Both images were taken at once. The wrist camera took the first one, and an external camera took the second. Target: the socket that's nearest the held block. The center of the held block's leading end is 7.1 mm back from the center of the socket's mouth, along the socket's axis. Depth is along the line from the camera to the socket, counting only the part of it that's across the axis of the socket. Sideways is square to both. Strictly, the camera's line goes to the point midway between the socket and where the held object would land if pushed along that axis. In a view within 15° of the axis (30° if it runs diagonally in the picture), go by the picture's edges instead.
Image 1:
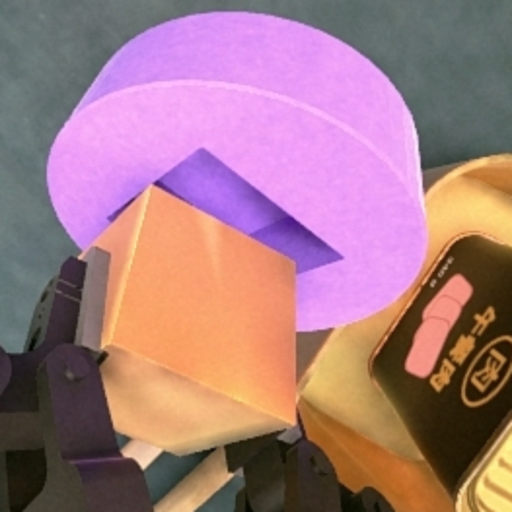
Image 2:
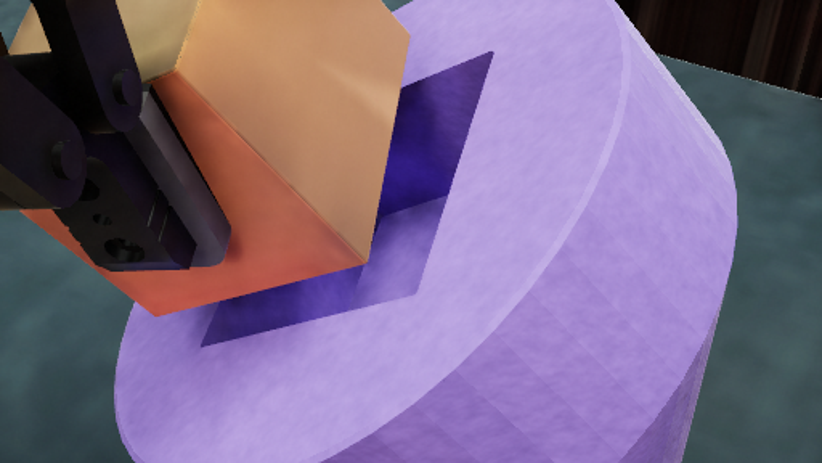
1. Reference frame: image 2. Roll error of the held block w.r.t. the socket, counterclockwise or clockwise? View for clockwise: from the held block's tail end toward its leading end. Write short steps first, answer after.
Across its leading end, its midline runs from (255, 295) to (311, 73)
Matched to the socket, that would run from (246, 297) to (318, 70)
So it's rolled about 4° counterclockwise
Answer: Counterclockwise
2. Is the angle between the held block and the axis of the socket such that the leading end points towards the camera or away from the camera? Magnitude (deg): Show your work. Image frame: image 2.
Leading end at (284, 177)
30 mm back along its center line: (177, 79)
If it were straight, that would be at (172, 70)
The difference has a component of 7.8 px towards the camera
At about 1.82 px/mm, that's 7.8 / 1.82 = 4.3 mm
Its tail end leans asin(4.3 / 30) = 8° that way, so its leading end points away from the camera
Answer: 8° away
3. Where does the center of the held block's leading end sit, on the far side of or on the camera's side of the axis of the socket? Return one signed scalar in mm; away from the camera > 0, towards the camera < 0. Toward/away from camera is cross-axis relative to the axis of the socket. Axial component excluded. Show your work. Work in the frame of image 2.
Image 2: leading end at (284, 177), socket at (346, 201)
Image 1: leading end at (180, 258), socket at (216, 236)
Let g be the gap along the axis, d the offset away from image 2's camera, and s the offset downward in image 2
s ≈ 4.8 mm
In image 2 it looks 11.4 mm out along the axis: 0.89 g + 0.46 d - 0.01 s = 11.4
In image 1 it looks -9.5 mm across the axis (right is positive): -0.96 d + 0.28 s = -9.5
Solving: g = 7.0 mm, d = 11.3 mm
Answer: 11.3
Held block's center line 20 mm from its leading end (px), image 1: (172, 314)
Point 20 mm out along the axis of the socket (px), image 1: (202, 289)
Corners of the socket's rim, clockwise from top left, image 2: (295, 130), (497, 48), (416, 293), (196, 353)
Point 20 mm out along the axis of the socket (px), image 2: (274, 130)
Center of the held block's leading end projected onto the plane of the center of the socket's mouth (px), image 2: (309, 200)
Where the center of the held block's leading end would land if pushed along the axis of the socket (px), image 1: (186, 242)
